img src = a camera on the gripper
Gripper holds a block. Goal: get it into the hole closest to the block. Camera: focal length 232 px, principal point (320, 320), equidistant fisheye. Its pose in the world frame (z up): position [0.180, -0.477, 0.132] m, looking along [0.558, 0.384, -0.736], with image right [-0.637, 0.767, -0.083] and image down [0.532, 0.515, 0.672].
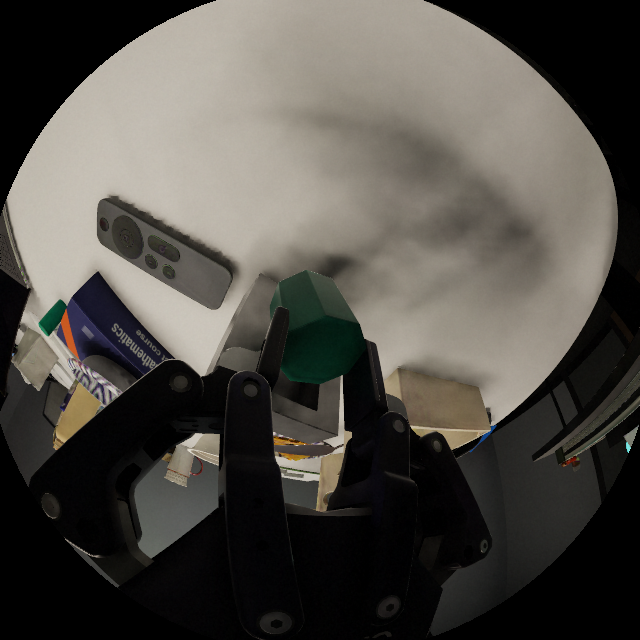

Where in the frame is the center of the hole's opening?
(294, 367)

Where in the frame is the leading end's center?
(298, 352)

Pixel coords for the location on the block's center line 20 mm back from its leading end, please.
(314, 323)

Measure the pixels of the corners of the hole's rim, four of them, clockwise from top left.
(274, 325), (322, 354), (317, 411), (256, 384)

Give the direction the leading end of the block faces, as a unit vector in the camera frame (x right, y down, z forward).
[-0.41, 0.77, 0.49]

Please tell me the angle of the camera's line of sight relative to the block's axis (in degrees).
51

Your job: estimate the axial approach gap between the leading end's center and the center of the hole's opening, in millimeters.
12.8

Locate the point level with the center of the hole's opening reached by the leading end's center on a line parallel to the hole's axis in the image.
(285, 362)

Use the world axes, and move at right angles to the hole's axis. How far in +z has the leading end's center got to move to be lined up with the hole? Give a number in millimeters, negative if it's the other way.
-0.1

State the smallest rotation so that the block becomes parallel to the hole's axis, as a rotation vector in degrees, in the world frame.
[0, 11, -16]

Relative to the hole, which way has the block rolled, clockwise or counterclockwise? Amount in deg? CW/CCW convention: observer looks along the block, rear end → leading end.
12 deg counterclockwise

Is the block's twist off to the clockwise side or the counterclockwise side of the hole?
counterclockwise

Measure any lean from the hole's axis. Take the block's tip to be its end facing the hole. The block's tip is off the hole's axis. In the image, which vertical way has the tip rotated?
Down

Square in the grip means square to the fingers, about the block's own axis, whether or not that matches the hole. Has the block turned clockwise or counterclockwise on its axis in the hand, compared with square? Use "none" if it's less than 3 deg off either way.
Counterclockwise

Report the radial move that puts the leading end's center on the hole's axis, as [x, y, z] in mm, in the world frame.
[0.0, 6.0, -0.1]

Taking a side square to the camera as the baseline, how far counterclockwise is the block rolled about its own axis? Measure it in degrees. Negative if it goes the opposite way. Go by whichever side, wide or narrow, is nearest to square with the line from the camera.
+27

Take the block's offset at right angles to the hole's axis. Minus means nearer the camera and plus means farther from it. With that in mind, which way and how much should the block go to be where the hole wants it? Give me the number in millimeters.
+3.3 mm

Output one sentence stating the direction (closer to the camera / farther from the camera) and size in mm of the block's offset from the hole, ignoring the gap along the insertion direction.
The block is 3.3 mm closer to the camera.

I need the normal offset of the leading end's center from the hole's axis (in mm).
6.0
